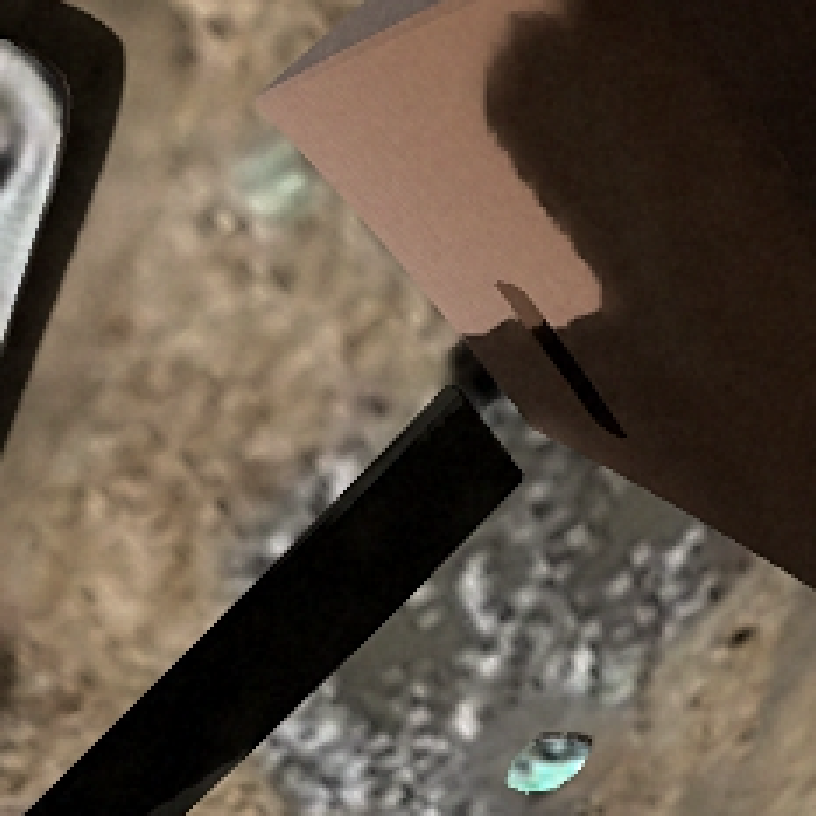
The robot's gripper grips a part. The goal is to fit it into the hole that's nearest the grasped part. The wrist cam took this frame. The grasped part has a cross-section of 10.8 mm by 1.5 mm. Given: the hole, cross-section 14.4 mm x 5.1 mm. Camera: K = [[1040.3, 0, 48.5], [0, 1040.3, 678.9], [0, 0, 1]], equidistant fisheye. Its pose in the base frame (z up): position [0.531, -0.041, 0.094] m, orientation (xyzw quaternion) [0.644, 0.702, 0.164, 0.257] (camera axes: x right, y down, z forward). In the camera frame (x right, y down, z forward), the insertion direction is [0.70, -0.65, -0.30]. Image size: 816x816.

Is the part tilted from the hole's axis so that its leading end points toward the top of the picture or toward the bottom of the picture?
up
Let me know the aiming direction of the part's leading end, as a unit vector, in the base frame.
[-0.76, 0.60, -0.25]
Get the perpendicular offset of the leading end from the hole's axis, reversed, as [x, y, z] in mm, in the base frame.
[0.0, -0.1, -0.1]
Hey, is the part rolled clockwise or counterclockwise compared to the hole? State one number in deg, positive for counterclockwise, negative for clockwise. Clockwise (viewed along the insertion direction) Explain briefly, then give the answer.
Across its leading end, its midline runs from [453, 381] to [523, 475]
Matched to the hole, that would run from [443, 376] to [534, 482]
So it's rolled about 16° clockwise
=> -16
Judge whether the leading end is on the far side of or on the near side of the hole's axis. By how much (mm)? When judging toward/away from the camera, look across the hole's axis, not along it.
0.0 mm
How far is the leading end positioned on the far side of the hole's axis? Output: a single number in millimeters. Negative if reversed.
0.0
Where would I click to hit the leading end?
[490, 430]
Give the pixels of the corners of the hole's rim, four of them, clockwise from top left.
[490, 279], [520, 285], [631, 442], [598, 427]
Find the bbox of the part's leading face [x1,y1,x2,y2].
[450, 380, 526, 477]
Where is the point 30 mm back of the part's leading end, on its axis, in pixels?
[198, 726]
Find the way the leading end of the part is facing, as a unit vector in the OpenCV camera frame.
[0.66, -0.69, -0.29]
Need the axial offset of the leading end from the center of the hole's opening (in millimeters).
7.6 mm
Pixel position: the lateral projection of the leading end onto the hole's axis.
[489, 429]
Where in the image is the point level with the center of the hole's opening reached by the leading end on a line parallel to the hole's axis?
[564, 361]
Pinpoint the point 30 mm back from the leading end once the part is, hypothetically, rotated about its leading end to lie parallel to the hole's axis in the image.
[182, 708]
